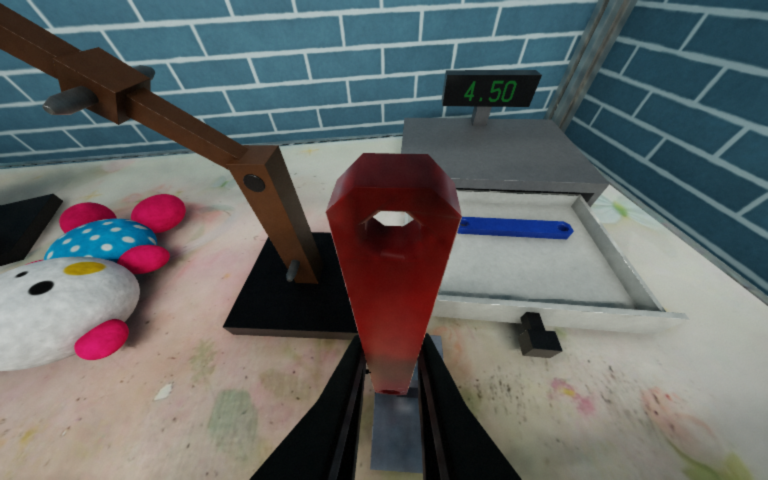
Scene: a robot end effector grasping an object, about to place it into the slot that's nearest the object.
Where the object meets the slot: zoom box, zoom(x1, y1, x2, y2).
zoom(320, 320, 460, 460)
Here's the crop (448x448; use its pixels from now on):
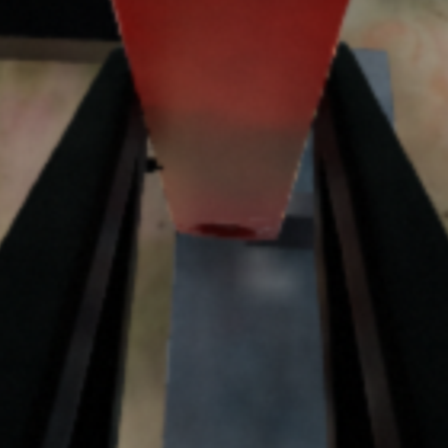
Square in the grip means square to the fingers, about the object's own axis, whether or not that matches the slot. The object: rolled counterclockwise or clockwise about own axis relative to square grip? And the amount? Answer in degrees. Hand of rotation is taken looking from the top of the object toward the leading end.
clockwise, 1°
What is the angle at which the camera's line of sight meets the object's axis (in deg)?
10°
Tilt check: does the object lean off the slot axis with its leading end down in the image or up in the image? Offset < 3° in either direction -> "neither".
neither
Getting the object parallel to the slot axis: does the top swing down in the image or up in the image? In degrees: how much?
0°
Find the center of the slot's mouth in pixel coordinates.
(296, 219)
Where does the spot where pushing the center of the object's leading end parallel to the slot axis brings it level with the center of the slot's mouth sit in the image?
(226, 214)
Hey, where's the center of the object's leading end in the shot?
(226, 213)
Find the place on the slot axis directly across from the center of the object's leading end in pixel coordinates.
(296, 218)
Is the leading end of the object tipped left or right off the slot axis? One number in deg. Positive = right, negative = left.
0
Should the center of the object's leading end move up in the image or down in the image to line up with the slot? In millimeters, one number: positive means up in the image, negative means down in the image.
-1.0
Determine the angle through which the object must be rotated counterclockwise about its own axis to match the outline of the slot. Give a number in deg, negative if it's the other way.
1
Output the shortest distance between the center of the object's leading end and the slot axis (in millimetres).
14.2 mm
